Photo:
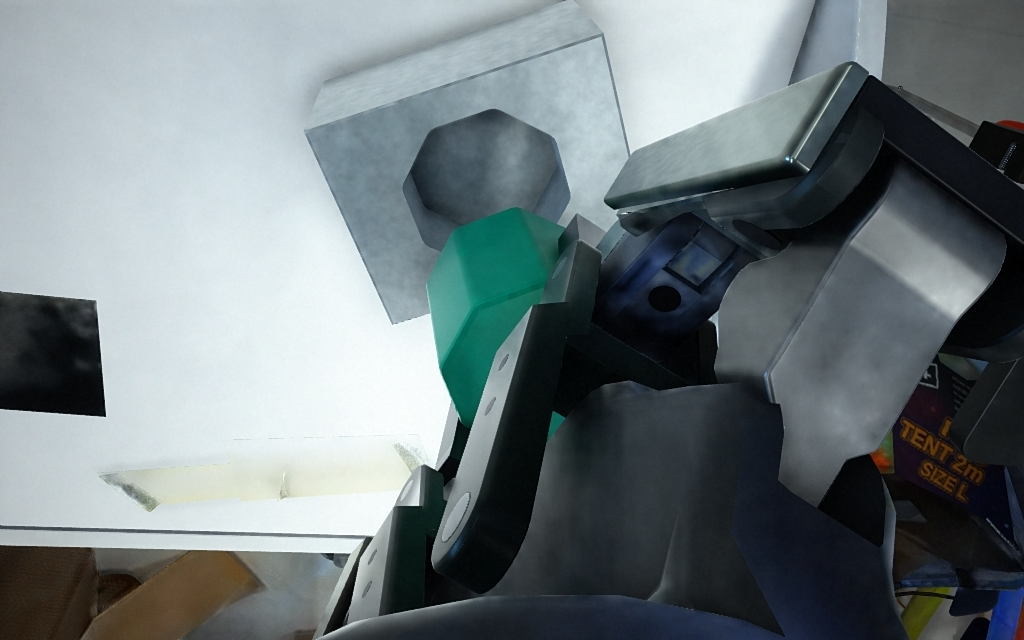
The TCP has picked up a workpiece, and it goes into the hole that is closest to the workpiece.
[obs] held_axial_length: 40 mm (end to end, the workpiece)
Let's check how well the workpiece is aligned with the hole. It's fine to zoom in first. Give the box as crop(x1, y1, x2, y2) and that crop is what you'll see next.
crop(280, 0, 750, 470)
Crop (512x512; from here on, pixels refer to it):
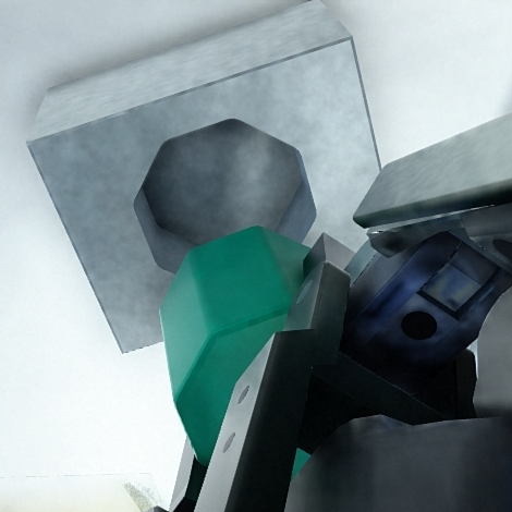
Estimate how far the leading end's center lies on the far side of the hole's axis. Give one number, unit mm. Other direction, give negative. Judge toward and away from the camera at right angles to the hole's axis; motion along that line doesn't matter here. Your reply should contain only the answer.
+17.9
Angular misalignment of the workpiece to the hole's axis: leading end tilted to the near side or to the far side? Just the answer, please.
Far side
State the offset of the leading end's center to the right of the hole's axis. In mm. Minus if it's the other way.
+0.9
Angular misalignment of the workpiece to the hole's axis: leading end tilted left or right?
Left
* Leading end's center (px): [249, 309]
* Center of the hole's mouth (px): [227, 210]
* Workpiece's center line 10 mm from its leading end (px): [256, 329]
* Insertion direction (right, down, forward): [-0.10, -0.52, 0.85]
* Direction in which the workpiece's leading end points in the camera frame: [-0.17, -0.48, 0.86]
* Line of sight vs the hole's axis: 23°
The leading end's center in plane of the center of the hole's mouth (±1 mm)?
No
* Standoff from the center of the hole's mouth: 16.4 mm
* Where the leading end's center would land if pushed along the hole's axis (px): [243, 276]
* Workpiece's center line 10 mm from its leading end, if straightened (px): [253, 331]
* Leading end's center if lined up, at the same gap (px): [232, 239]
